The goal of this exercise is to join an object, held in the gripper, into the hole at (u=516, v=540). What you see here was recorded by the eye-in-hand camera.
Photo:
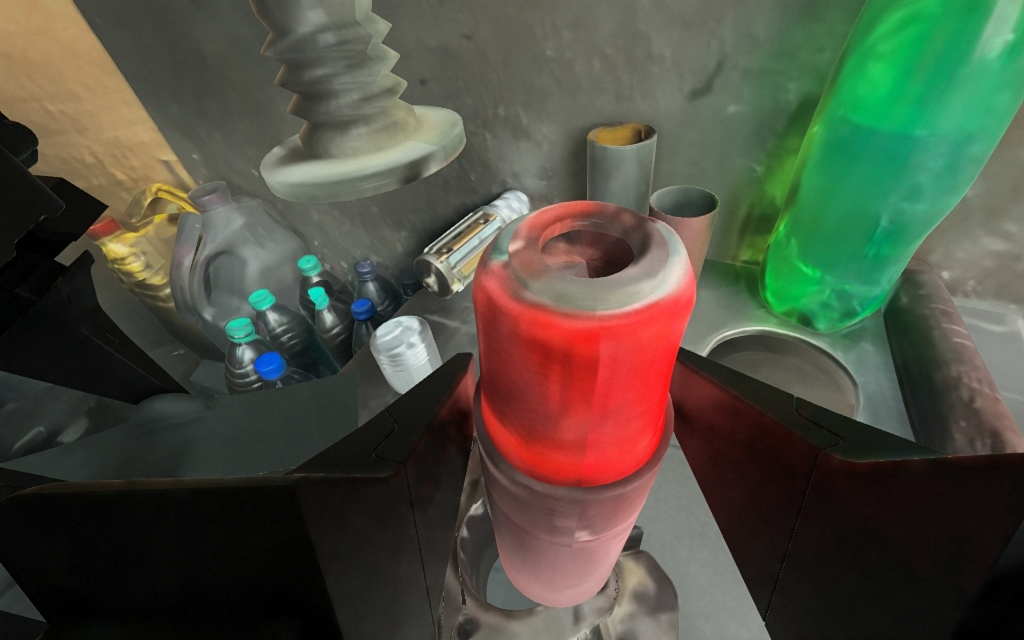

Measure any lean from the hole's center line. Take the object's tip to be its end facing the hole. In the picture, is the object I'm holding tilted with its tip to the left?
Yes
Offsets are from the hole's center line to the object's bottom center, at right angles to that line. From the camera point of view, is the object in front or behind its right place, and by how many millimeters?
In front, 4.3 mm
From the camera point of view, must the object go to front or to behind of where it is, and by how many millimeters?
To behind, 4.3 mm
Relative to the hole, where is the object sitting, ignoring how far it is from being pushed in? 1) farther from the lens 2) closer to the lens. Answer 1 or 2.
2
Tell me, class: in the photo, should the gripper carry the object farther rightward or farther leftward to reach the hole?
It should carry it farther leftward.
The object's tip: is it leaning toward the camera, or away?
away
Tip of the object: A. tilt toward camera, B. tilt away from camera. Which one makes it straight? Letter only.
A
